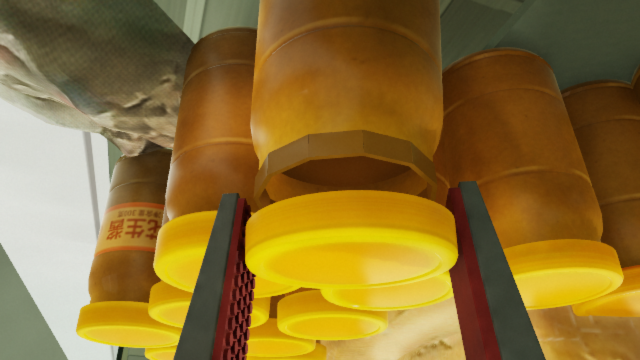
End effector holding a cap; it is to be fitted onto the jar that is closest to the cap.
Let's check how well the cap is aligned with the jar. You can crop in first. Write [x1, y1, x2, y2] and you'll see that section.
[170, 20, 500, 350]
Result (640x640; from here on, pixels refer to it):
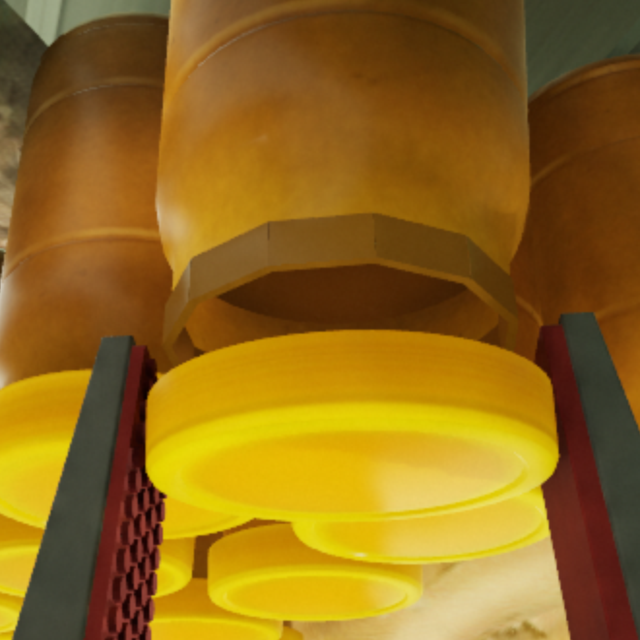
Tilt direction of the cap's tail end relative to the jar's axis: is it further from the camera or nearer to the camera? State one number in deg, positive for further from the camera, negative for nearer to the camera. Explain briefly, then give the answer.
If it were straight, the cap would be seen about 66° from end-on
It's seen about 71° from end-on
Its tail end leans 71 - 66 = 5° further from the camera, so its leading end points nearer to the camera
=> +5
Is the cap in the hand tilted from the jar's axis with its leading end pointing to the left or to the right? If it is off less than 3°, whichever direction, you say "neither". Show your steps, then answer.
Leading end at (347,409)
10 mm back along its center line: (350,475)
If it were straight, that would be at (350,473)
The difference has a component of 0.0 px to the left
At about 6.99 px/mm, that's 0.0 / 6.99 = 0.0 mm
Its tail end leans asin(0.0 / 10) = 0° that way
=> neither
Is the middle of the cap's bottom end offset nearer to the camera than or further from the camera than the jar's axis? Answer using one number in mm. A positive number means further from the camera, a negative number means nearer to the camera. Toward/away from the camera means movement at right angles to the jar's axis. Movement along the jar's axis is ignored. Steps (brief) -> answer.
Leading end at (347,409), jar at (340,355)
Gap along the axis ≈ 6.9 mm
Pushed straight on, it lands at (346,367)
Its miss has a component of 12.4 px further from the camera
Scale that way ≈ 3.05 px/mm
Offset = 12.4 / 3.05 = 4.1 mm
=> +4.1
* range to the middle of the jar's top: 13.6 cm
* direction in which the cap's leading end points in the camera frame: [-0.01, -0.91, 0.42]
